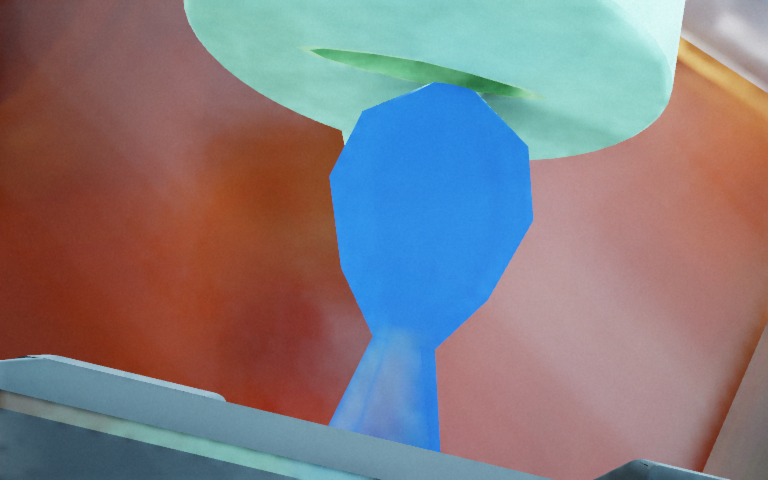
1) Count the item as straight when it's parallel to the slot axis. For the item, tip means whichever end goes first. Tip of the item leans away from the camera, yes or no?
No
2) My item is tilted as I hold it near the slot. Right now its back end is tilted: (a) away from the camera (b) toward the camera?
a
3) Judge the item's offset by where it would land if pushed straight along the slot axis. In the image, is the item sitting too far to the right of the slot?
Yes
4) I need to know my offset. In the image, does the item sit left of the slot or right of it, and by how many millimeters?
Right of it, 6.0 mm
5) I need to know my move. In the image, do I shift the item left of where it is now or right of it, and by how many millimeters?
Left of it, 6.0 mm
